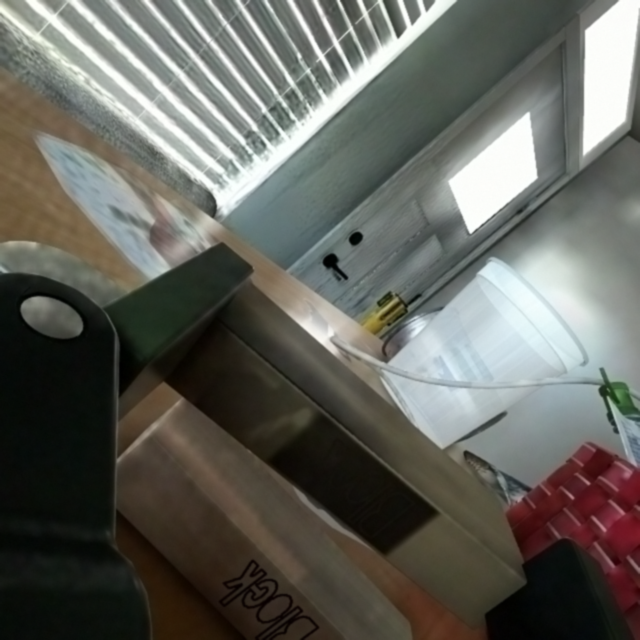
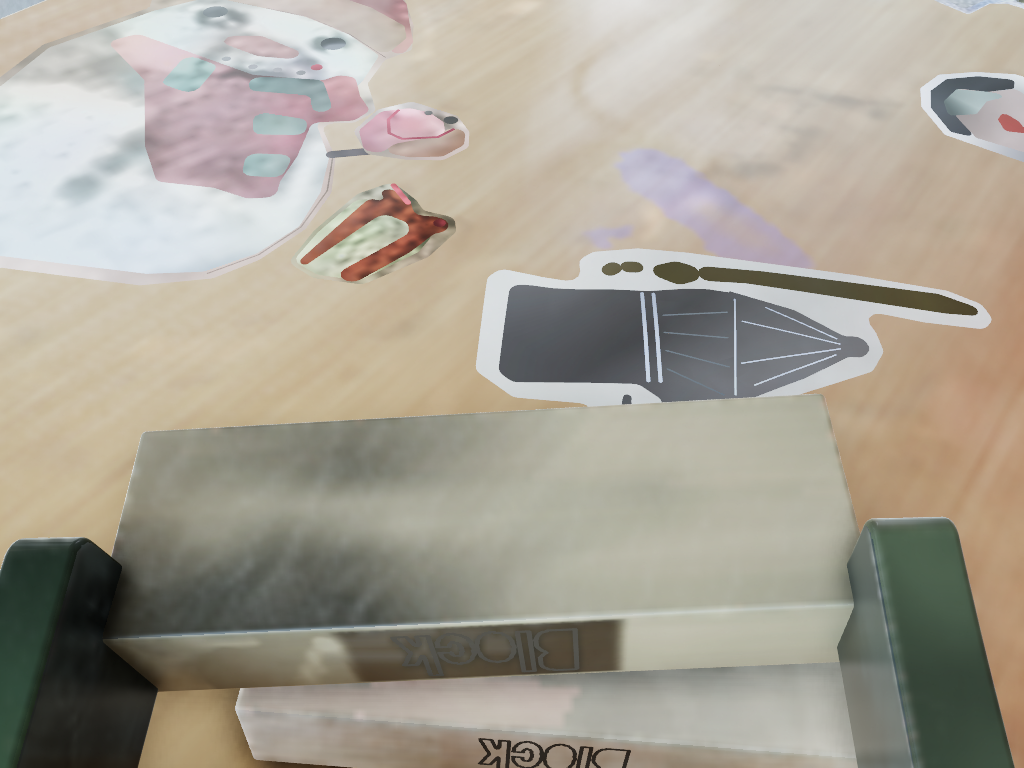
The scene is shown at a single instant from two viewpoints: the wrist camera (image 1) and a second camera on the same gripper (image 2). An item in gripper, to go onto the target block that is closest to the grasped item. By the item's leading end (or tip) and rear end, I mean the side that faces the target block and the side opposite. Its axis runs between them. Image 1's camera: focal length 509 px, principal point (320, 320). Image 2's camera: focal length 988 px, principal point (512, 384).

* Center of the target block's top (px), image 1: (300, 543)
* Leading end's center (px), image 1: (328, 470)
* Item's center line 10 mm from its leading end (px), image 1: (364, 438)
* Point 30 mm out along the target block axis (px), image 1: (415, 454)
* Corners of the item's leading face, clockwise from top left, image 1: (198, 324), (451, 537), (473, 633), (152, 374)
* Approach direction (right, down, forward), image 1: [-0.75, 0.64, 0.16]
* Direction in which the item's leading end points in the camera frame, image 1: [-0.67, 0.69, 0.28]
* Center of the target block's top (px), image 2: (555, 640)
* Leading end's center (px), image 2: (489, 573)
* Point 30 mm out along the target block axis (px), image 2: (575, 495)
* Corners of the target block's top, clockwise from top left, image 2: (279, 533), (843, 577), (878, 764), (229, 712)
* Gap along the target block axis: 15.1 mm
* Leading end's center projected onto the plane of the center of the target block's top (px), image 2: (487, 639)
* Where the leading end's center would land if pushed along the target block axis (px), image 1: (271, 515)
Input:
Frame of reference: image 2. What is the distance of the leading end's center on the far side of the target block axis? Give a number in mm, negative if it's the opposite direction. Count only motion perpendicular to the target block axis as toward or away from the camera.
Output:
-0.7
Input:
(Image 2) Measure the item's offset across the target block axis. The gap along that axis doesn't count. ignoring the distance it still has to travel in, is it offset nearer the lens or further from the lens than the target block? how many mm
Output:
nearer the lens, 0.7 mm
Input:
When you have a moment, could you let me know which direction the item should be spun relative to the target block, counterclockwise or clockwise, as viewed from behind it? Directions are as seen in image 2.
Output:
Clockwise
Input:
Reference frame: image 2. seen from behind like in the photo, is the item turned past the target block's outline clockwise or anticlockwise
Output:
anticlockwise
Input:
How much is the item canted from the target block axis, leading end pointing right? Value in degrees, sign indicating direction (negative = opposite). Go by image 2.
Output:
5.5
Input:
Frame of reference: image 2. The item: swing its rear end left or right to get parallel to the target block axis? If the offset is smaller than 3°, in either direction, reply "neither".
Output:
Right
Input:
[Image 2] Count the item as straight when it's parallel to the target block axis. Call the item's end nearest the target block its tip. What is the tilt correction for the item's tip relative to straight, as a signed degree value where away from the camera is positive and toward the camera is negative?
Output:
-6.8°
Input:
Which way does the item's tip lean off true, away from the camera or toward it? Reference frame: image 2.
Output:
Away
